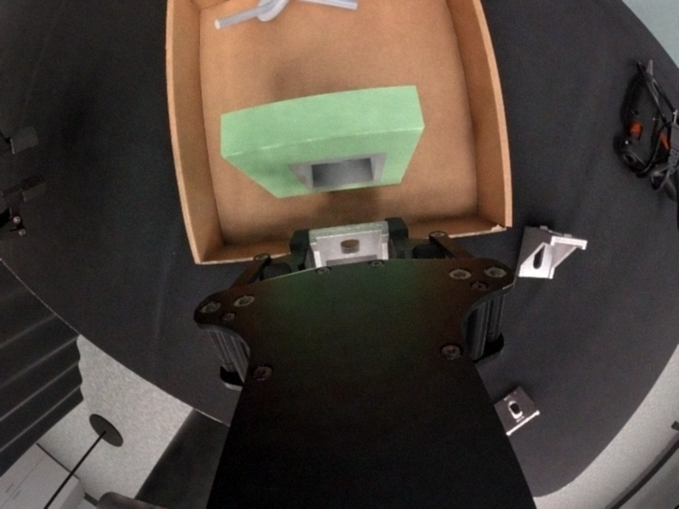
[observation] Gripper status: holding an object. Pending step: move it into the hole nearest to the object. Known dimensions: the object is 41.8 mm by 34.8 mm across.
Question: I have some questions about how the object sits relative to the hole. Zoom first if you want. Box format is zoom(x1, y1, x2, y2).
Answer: zoom(220, 110, 410, 300)
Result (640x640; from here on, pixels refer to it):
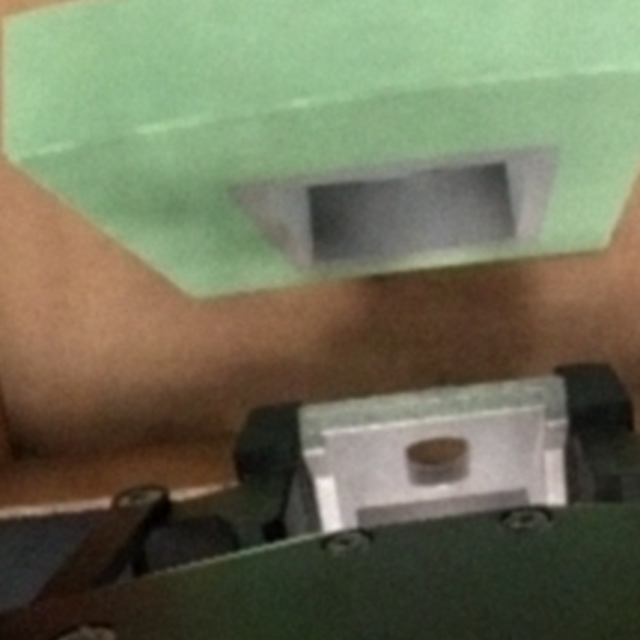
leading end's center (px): [433, 431]
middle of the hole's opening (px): [406, 218]
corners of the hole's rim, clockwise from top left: [262, 192], [529, 158], [519, 240], [313, 265]
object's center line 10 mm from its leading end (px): [441, 495]
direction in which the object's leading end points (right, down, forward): [-0.11, -0.95, 0.30]
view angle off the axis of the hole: 73°
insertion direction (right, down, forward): [-0.11, -0.99, 0.03]
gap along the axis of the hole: 32.9 mm
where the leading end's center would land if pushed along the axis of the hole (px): [410, 218]
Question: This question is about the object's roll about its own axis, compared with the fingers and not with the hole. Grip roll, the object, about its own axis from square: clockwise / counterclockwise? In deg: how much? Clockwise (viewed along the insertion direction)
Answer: 1° clockwise
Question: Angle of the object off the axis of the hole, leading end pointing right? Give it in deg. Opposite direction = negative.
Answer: -1
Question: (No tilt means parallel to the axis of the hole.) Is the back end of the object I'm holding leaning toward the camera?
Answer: Yes.
